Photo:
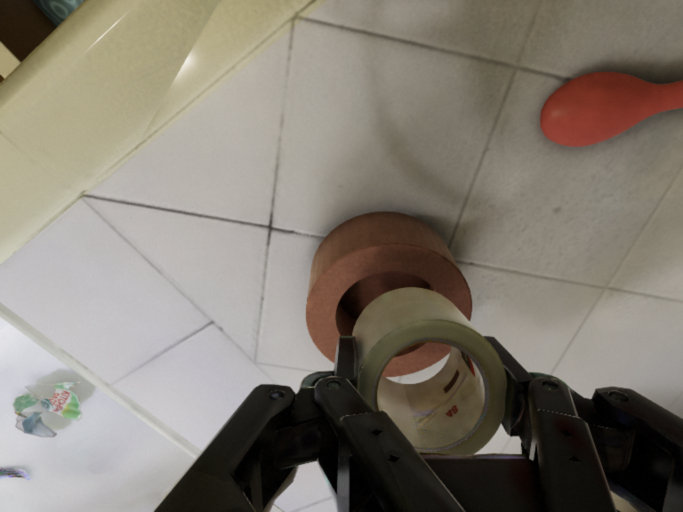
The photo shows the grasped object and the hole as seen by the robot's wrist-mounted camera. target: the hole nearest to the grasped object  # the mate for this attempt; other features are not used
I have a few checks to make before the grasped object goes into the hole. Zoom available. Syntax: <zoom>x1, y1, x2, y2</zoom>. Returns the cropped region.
<zoom>260, 220, 550, 510</zoom>
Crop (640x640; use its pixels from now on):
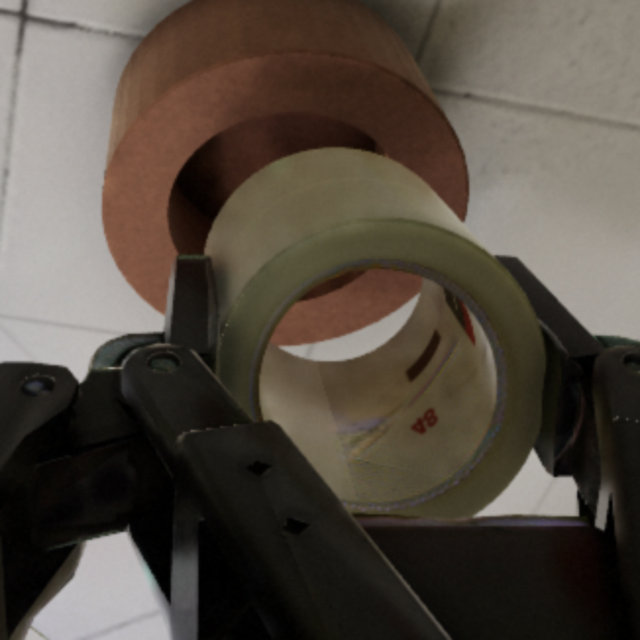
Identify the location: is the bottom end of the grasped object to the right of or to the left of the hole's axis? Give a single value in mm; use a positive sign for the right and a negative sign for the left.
+7
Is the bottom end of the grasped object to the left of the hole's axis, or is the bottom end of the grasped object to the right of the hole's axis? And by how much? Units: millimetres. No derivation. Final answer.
7 mm right
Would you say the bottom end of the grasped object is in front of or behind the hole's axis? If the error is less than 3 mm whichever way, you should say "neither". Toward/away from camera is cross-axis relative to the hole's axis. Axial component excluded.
neither
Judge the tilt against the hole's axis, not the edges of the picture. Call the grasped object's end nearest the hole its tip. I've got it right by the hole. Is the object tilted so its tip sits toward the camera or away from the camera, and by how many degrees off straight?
Tip away from the camera, 20°
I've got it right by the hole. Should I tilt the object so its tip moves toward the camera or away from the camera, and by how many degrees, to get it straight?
Tip toward the camera, 20°
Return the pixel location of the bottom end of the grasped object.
(331, 274)
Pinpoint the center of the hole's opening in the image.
(284, 214)
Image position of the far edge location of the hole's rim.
(305, 301)
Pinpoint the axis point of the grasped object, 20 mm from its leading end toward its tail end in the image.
(347, 313)
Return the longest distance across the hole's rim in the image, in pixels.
236
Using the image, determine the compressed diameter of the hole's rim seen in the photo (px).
189
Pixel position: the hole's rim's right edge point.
(403, 190)
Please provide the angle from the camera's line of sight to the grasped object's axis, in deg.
23
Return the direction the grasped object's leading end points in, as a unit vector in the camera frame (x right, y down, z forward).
[0.02, -0.14, 0.99]
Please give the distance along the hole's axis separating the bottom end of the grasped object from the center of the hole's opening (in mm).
24
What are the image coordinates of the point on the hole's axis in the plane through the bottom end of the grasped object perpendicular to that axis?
(298, 282)
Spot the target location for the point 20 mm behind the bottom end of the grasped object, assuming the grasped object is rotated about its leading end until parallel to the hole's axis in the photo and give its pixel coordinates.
(348, 343)
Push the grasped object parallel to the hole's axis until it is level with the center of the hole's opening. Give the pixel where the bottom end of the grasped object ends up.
(314, 207)
